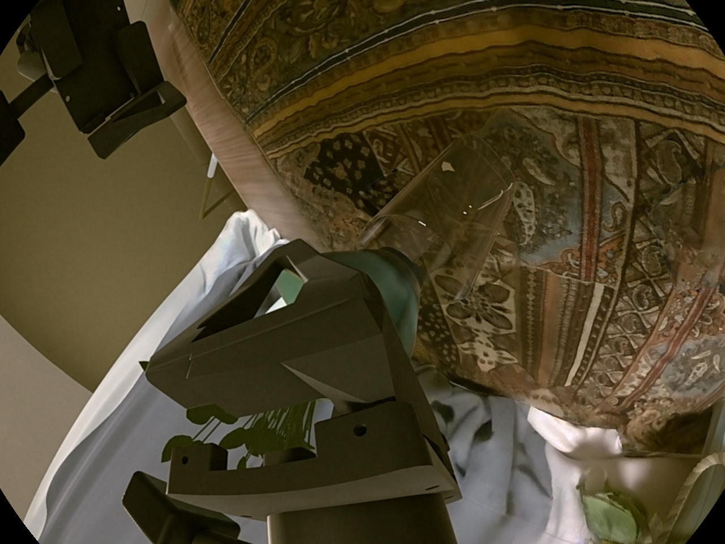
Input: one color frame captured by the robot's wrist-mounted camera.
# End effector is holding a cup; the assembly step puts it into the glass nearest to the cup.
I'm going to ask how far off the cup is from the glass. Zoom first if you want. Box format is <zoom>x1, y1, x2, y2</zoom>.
<zoom>310, 120, 540, 350</zoom>
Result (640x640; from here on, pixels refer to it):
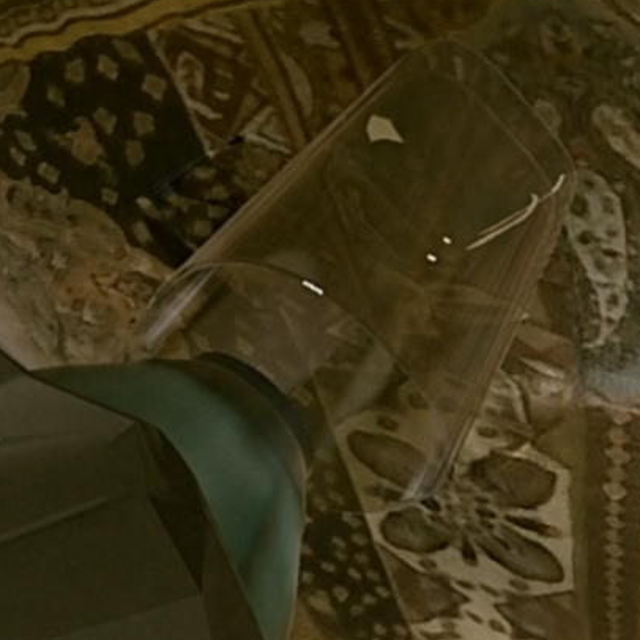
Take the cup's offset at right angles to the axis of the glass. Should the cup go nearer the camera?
Yes
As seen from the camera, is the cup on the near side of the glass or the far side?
far
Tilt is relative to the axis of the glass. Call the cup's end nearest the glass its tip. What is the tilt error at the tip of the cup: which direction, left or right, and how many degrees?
Right, 8°
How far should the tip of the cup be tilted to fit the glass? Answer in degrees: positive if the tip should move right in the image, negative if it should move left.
-8°
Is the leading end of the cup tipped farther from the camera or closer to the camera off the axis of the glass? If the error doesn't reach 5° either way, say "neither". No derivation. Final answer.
neither
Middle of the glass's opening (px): [285, 401]
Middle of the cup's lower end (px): [246, 420]
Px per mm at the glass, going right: 5.0
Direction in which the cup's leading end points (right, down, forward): [0.68, -0.60, 0.42]
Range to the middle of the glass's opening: 16.2 cm
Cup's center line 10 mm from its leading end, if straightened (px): [219, 456]
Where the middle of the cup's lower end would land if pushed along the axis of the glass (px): [266, 393]
